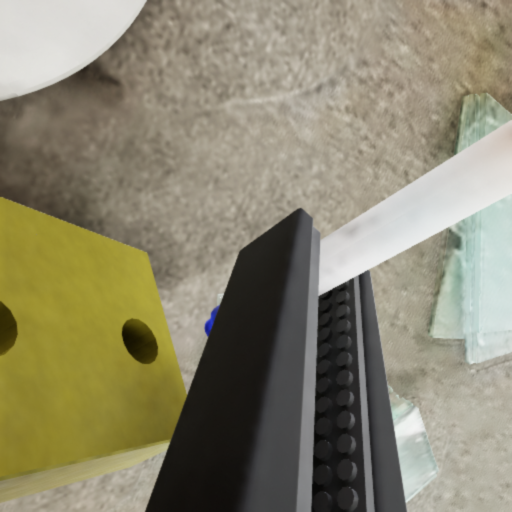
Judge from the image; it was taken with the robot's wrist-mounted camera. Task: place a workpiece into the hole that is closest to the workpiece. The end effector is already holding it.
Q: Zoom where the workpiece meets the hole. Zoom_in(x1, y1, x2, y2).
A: zoom_in(100, 290, 260, 450)
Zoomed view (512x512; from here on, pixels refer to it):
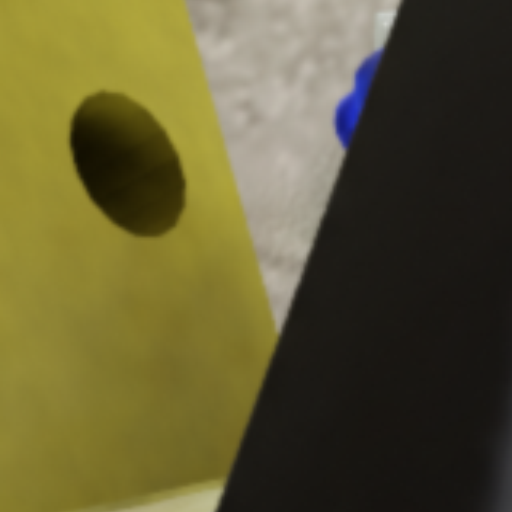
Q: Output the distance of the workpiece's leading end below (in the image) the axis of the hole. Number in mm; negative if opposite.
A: 7.7
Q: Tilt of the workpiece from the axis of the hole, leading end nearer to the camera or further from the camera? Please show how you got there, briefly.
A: If it were straight, the workpiece would be seen about 63° from end-on
It's seen about 45° from end-on
Its tail end leans 63 - 45 = 18° nearer to the camera, so its leading end points further from the camera
Answer: further
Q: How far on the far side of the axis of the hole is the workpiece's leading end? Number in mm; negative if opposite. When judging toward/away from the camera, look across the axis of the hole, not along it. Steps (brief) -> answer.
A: Leading end at x=363, y=128, hole at x=130, y=162
Gap along the axis ≈ 19.6 mm
Pushed straight in, it lands at x=198, y=219
Its miss has a component of 32.8 px further from the camera
Scale that way ≈ 6.64 px/mm
Offset = 32.8 / 6.64 = 4.9 mm
Answer: 4.9
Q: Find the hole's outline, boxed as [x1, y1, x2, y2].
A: [69, 91, 185, 236]
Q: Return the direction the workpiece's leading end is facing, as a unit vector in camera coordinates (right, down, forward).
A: [-0.68, 0.47, 0.56]
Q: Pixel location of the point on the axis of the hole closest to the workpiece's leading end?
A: x=298, y=64
